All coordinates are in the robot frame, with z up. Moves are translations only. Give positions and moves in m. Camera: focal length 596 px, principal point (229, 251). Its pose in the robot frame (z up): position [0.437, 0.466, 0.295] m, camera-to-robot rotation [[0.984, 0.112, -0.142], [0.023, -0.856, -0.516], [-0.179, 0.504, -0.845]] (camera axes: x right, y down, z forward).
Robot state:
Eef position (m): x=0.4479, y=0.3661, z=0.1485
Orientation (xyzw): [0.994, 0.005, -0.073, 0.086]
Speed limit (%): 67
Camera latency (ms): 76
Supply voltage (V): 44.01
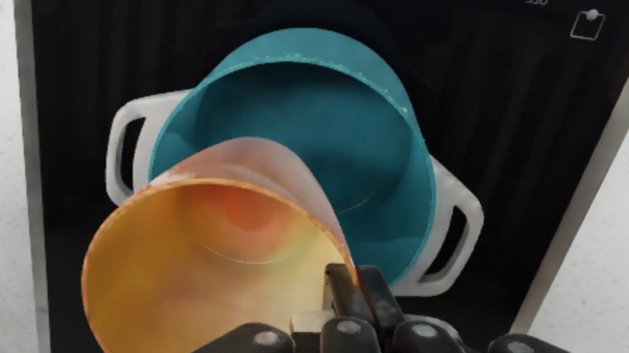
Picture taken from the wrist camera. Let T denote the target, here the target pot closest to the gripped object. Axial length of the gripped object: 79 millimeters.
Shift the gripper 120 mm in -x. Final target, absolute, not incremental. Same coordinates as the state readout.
x=0.3279, y=0.3661, z=0.1485
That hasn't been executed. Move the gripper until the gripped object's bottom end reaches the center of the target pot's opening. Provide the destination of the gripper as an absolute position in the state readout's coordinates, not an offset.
x=0.4610, y=0.3627, z=0.1442
